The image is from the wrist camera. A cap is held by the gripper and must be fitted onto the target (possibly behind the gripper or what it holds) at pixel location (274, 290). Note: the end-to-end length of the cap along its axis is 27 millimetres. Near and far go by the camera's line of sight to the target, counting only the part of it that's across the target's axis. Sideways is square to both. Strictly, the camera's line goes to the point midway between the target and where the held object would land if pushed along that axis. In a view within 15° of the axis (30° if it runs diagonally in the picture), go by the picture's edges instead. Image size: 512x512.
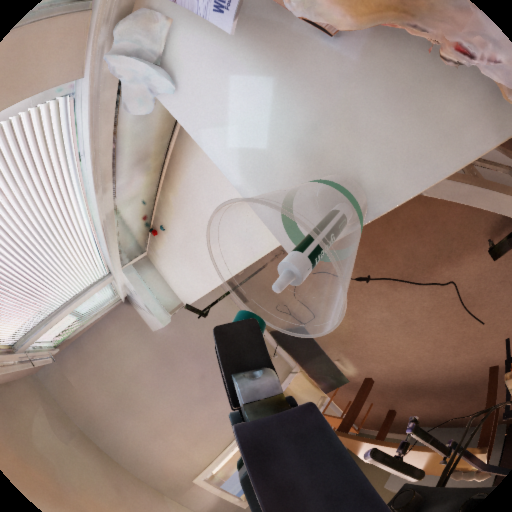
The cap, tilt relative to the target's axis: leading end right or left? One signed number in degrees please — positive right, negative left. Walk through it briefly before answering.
Leading end at (251, 319)
10 mm back along its center line: (244, 335)
If it were straight, that would be at (239, 331)
The difference has a component of 5.9 px right
At about 1.93 px/mm, that's 5.9 / 1.93 = 3.1 mm
Its rear end leans asin(3.1 / 10) = 18° that way, so its leading end points left
Answer: -18

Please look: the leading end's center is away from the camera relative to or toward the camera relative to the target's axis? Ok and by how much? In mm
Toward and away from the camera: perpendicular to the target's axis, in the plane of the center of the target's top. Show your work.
Leading end at (251, 319), target at (274, 290)
Gap along the axis ≈ 18.8 mm
Pushed straight on, it lands at (272, 297)
Its miss has a component of 6.5 px away from the camera
Scale that way ≈ 0.94 px/mm
Offset = 6.5 / 0.94 = 6.9 mm
Answer: 6.9 mm away

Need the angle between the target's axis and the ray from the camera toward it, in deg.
57

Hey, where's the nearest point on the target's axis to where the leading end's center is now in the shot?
(253, 313)
